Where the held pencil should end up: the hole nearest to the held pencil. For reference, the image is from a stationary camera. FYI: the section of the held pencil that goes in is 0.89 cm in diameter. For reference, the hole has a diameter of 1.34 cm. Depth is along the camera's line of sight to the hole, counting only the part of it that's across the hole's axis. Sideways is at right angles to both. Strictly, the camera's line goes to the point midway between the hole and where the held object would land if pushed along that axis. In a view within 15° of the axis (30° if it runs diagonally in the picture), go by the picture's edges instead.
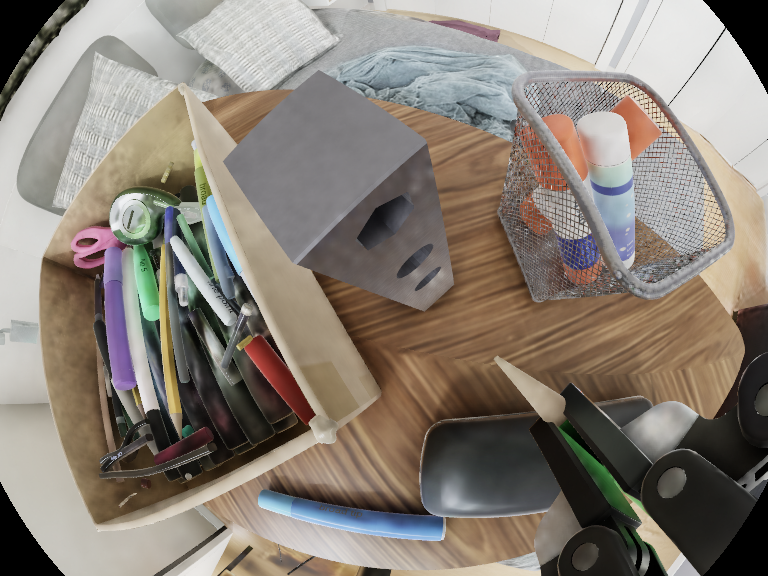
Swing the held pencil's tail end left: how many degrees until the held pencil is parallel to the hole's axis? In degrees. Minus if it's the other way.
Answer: 7.8
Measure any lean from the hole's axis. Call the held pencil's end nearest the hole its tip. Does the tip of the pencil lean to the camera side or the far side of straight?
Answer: It leans to the far side, by 3.1°.
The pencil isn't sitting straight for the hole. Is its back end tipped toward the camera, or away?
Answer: Toward
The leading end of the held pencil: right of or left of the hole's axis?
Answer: Left
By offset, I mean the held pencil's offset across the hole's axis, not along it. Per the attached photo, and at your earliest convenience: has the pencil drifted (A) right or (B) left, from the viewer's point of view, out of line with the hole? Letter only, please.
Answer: B
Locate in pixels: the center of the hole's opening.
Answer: [415, 261]
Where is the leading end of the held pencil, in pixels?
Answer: [495, 357]
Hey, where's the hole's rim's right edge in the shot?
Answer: [433, 244]
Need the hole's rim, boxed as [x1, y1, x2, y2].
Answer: [396, 243, 433, 278]
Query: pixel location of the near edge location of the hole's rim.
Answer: [410, 256]
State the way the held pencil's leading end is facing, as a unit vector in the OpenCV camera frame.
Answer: [-0.71, -0.62, 0.33]
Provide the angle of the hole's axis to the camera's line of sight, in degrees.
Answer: 75.3 degrees
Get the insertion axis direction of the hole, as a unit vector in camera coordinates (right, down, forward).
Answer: [-0.64, -0.73, 0.26]
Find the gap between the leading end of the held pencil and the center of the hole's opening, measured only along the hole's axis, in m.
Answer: 0.0334 m
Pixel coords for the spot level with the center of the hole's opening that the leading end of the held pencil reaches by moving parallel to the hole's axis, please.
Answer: [411, 264]
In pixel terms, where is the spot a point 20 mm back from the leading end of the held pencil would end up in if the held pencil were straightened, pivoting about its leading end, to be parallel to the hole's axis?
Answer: [540, 411]
